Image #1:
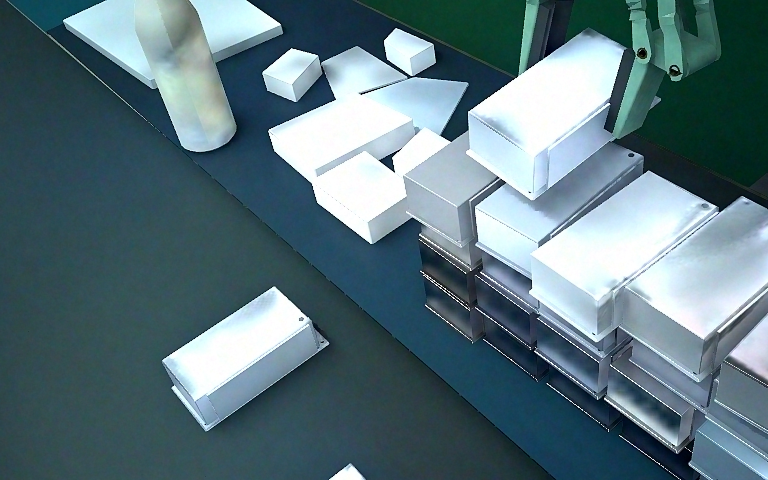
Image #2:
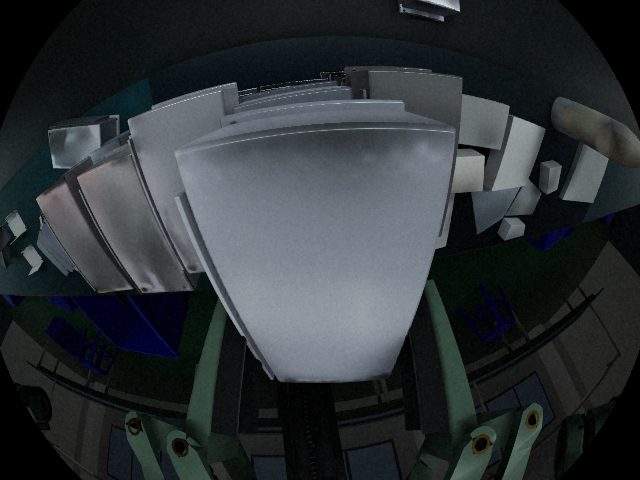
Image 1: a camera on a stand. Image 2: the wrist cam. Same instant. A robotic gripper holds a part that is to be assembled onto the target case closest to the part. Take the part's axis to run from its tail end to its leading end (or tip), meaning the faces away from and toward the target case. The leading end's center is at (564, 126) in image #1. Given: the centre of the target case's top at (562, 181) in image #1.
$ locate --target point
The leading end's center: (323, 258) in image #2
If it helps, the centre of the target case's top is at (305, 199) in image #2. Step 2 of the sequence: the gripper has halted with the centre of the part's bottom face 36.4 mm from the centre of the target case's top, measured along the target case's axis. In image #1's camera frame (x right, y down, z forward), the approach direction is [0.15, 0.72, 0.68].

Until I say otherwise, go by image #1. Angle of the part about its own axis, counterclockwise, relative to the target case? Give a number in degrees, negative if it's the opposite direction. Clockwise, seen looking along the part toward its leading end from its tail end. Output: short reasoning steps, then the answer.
Across its leading end, its midline runs from (531, 105) to (599, 148)
Matched to the target case, that would run from (529, 106) to (601, 147)
So it's rolled about 3° clockwise
Final answer: -3
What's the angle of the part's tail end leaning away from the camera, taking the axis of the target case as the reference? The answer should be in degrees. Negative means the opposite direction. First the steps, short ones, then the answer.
Leading end at (564, 126)
30 mm back along its center line: (567, 87)
If it were straight, that would be at (564, 83)
The difference has a component of 4.1 px toward the camera
At about 1.0 px/mm, that's 4.1 / 1.0 = 4.1 mm
Its tail end leans asin(4.1 / 30) = 8° that way, so its leading end points away from the camera
Final answer: -8
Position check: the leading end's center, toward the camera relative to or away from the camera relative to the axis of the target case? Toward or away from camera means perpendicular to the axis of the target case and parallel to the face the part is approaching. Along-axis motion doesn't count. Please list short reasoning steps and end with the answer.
Image #1: leading end at (564, 126), target case at (562, 181)
Image #2: leading end at (323, 258), target case at (305, 199)
Let g be the gap along the axis, d the offset away from image #1's camera, and s the offset to the right in image #1
s ≈ 1.7 mm
In image #1 it looks 32.3 mm out along the axis: 0.76 g + 0.64 d = 32.3
In image #2 it looks 3.4 mm across the axis (right is positive): 0.66 d - 0.75 s = 3.4
Solving: g = 36.5 mm, d = 7.1 mm
Final answer: away
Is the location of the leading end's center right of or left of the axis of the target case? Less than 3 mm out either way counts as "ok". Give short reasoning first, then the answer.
Leading end at (564, 126), target case at (562, 181)
Gap along the axis ≈ 36.4 mm
Pushed straight on, it lands at (564, 173)
Its miss has a component of 2.8 px right
Scale that way ≈ 1.65 px/mm
Offset = 2.8 / 1.65 = 1.7 mm
Final answer: ok
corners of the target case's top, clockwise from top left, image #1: (473, 205), (579, 126), (648, 156), (542, 244)
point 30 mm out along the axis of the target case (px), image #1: (561, 142)
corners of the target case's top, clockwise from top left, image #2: (223, 109), (352, 86), (361, 261), (276, 276)
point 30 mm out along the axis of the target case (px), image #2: (311, 236)
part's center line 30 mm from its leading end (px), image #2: (323, 324)
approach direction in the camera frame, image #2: [-0.12, -0.62, 0.78]
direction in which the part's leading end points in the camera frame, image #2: [0.02, -0.58, 0.81]
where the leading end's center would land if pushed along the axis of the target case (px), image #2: (314, 209)
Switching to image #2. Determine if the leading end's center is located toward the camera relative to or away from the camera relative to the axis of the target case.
away
